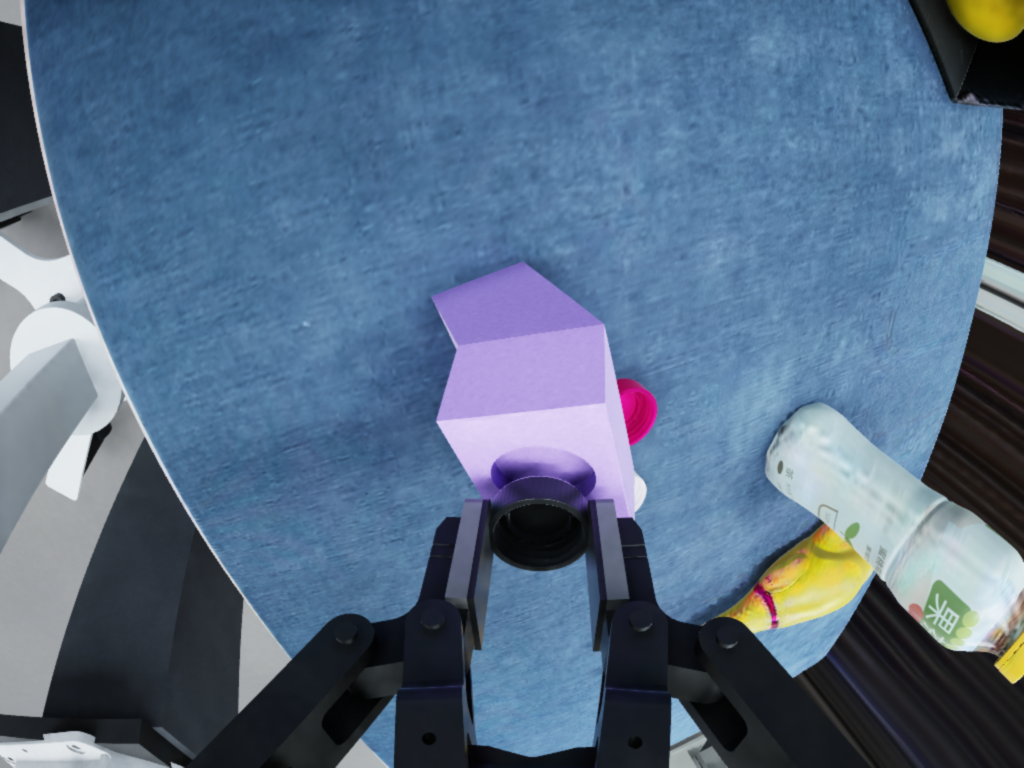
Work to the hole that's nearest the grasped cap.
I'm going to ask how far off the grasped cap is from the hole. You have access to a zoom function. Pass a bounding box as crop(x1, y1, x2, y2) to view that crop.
crop(440, 400, 620, 580)
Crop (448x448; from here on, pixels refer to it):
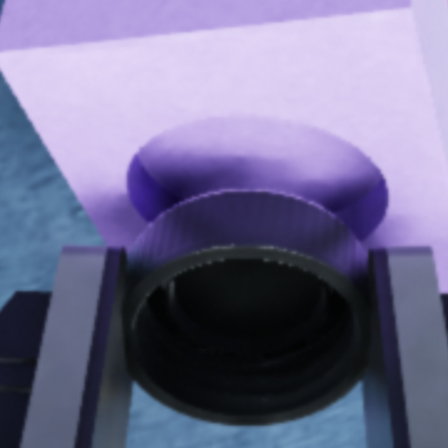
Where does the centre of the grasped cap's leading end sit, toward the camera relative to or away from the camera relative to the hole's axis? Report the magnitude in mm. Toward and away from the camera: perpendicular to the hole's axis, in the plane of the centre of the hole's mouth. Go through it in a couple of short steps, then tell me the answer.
Leading end at (248, 279), hole at (256, 195)
Gap along the axis ≈ 5.5 mm
Pushed straight in, it lands at (252, 240)
Its miss has a component of 44.5 px away from the camera
Scale that way ≈ 4.65 px/mm
Offset = 44.5 / 4.65 = 9.6 mm
Answer: 9.6 mm away
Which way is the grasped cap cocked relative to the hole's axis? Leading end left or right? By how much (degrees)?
3° left
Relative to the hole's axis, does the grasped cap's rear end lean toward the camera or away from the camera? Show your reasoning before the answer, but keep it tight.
If it were straight, the grasped cap would be seen about 60° from end-on
It's seen about 43° from end-on
Its rear end leans 60 - 43 = 17° toward the camera, so its leading end points away from the camera
Answer: Toward
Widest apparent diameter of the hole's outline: 263 px
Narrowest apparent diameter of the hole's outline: 146 px
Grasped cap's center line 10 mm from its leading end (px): (246, 340)
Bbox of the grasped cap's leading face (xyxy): [123, 184, 372, 363]
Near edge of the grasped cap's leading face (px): (255, 183)
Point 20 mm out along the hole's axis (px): (240, 352)
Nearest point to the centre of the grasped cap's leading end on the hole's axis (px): (252, 236)
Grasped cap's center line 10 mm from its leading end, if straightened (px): (239, 355)
